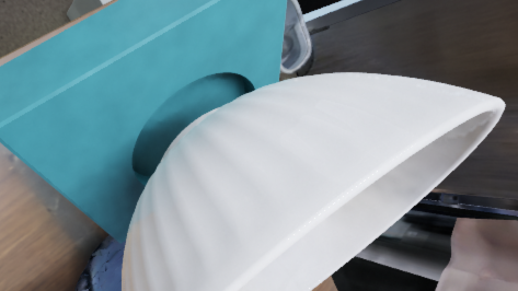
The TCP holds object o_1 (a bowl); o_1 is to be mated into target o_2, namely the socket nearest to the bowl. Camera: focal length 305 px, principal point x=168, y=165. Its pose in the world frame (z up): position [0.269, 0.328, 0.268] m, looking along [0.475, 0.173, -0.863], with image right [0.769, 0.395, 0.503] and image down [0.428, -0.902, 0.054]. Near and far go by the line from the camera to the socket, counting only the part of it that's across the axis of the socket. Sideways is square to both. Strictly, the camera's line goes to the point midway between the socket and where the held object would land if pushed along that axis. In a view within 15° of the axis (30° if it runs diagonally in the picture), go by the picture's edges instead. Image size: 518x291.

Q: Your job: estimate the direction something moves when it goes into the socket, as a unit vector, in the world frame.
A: [-0.41, 0.51, -0.76]

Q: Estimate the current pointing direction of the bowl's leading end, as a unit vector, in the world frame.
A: [-0.40, 0.49, -0.77]

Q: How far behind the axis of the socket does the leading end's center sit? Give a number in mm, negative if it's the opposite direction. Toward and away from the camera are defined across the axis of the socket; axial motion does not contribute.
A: -14

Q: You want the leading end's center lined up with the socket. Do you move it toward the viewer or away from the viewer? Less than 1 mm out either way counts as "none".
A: away

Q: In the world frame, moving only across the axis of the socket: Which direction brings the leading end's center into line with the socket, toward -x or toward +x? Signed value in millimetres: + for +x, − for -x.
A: 12

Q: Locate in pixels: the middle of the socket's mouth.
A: x=198, y=138

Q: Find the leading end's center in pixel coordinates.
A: x=209, y=155

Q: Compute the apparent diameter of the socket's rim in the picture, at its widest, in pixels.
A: 149 px

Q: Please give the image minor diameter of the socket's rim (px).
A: 84 px

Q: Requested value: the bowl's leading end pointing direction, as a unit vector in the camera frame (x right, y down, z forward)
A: [-0.50, -0.66, 0.56]

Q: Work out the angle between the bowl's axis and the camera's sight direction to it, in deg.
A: 59°

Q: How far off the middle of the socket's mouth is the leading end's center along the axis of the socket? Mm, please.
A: 20 mm

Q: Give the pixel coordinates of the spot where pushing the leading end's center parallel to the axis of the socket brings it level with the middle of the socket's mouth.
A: x=186, y=129

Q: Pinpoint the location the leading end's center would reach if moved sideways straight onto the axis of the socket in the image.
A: x=220, y=163

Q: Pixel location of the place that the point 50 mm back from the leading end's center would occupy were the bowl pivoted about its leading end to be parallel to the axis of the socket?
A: x=282, y=240
